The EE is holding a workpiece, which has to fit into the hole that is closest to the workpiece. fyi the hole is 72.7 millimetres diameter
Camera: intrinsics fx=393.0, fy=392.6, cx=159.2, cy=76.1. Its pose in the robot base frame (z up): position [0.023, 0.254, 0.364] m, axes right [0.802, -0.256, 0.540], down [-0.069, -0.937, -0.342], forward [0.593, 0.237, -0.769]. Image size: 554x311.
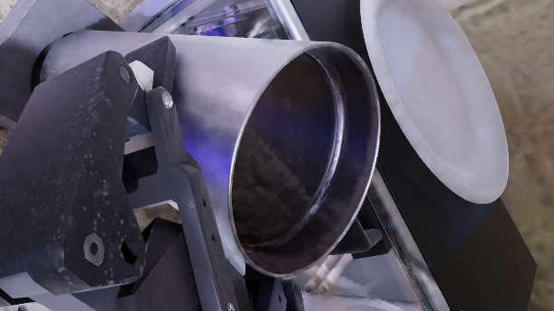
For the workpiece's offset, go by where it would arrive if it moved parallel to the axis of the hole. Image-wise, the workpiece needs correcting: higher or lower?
Lower
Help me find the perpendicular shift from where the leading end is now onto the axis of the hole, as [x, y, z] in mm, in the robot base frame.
[-1.8, -2.7, -2.2]
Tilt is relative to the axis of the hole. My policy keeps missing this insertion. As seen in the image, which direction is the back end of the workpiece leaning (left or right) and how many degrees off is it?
Right, 4 degrees
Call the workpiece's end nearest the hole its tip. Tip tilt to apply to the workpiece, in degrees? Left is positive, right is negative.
-4°
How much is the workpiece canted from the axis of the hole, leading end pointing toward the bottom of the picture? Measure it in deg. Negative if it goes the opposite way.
7
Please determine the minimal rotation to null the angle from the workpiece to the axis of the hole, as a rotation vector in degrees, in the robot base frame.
[7, -3, -1]
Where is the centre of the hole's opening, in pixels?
(79, 79)
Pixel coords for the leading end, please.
(87, 78)
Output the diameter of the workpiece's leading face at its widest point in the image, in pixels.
97 px
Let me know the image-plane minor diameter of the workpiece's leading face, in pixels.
89 px
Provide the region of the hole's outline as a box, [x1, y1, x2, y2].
[30, 31, 123, 124]
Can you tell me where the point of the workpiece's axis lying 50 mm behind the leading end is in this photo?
(120, 90)
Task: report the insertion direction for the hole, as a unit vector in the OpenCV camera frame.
[-0.50, -0.27, 0.82]
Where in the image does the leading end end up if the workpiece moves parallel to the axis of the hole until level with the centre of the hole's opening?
(82, 74)
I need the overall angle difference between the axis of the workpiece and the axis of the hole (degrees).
8 degrees
